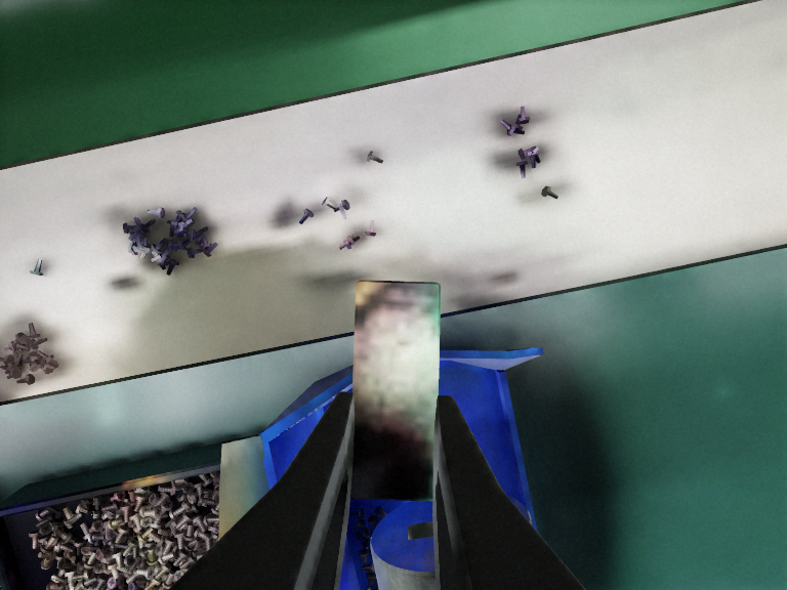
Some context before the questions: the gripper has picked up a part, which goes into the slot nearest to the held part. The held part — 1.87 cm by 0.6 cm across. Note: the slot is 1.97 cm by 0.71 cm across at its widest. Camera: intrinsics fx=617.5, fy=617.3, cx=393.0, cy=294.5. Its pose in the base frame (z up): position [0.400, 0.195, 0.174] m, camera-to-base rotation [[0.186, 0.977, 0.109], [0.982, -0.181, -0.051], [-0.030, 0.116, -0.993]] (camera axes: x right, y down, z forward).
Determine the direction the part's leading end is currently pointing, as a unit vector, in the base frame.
[0.96, -0.21, 0.20]
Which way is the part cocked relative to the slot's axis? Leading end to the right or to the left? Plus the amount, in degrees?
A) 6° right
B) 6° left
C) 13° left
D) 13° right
C
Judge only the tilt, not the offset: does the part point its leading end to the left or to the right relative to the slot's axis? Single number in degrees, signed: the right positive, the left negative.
-13
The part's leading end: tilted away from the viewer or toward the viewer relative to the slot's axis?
Toward
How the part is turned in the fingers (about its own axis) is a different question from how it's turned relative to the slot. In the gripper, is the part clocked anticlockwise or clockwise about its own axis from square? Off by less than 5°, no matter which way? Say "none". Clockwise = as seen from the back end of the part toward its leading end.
none
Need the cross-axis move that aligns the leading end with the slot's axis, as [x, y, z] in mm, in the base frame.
[0.0, 10.8, -9.0]
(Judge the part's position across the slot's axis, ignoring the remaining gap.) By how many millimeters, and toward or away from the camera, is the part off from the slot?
8.2 mm toward the camera.
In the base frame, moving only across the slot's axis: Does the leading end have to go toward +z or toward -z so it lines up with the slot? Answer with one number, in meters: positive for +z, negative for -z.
-0.0090
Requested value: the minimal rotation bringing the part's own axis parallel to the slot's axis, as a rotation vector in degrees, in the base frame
[0, 11, 12]
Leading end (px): (392, 497)
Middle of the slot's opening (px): (449, 525)
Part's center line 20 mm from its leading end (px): (394, 404)
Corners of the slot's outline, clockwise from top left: (407, 525), (488, 511), (493, 525), (407, 540)
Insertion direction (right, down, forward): [0.19, 0.98, 0.11]
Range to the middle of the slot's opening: 15.5 cm
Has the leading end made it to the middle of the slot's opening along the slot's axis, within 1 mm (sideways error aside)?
No
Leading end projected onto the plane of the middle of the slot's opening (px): (403, 553)
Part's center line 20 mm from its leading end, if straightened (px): (374, 409)
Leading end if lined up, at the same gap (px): (439, 472)
